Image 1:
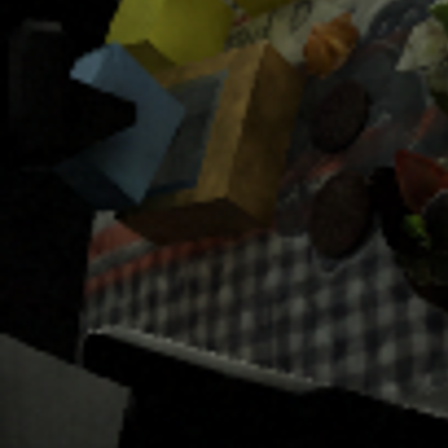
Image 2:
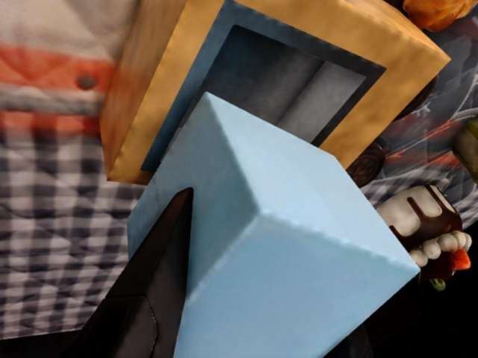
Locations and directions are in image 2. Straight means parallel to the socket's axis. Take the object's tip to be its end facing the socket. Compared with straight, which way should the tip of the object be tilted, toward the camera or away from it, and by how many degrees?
Toward the camera, 13°
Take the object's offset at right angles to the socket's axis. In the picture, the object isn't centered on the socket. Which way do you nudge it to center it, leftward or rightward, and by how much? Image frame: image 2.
Rightward, 21.5 mm
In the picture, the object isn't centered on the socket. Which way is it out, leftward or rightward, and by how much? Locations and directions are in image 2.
Leftward, 21.5 mm
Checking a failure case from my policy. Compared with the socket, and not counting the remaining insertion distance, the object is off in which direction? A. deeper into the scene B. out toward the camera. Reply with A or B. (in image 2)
A
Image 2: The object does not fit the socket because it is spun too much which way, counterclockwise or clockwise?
clockwise
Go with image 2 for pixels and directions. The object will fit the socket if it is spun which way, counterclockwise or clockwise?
counterclockwise
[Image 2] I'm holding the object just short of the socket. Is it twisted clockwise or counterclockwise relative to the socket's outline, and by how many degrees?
Clockwise, 7 degrees.
